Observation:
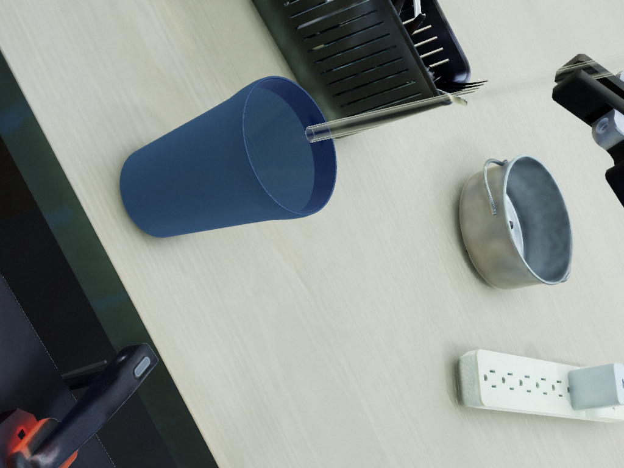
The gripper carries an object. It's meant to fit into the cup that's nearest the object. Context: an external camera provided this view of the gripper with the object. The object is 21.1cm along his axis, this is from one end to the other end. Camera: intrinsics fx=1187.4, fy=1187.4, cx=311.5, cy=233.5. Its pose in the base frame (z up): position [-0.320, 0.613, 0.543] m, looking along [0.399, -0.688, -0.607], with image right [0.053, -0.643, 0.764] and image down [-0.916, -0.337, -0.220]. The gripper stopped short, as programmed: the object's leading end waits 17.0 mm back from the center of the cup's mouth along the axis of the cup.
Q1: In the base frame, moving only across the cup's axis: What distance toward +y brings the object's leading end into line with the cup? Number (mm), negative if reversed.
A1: -3.7
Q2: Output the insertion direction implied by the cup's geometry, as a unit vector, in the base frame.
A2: [0.00, 0.00, -1.00]
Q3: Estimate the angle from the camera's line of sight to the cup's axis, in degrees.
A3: 53.0
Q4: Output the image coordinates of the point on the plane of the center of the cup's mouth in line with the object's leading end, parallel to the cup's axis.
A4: [287, 142]
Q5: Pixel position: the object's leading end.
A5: [309, 134]
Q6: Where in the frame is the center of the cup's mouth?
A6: [291, 145]
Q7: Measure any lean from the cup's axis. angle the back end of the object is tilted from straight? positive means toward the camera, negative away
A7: -3.5°
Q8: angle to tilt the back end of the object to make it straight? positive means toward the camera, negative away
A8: +3.5°
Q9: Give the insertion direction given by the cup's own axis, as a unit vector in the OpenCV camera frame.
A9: [-0.76, 0.22, 0.61]
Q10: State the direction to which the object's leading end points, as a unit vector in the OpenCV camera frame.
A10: [-0.83, 0.14, 0.55]
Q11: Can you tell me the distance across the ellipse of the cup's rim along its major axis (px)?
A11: 139
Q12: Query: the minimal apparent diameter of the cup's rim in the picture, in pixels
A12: 83
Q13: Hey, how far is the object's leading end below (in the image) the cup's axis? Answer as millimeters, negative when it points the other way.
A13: -2.3
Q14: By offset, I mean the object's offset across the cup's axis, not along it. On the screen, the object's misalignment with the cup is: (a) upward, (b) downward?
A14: (a) upward
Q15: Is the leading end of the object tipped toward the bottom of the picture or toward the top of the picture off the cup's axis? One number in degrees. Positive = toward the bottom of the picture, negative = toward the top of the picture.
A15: -5.6
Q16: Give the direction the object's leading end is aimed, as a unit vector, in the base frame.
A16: [0.04, 0.11, -0.99]
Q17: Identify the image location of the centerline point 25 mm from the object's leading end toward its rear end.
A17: [346, 126]
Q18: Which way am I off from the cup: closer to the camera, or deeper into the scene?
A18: Closer to the camera.
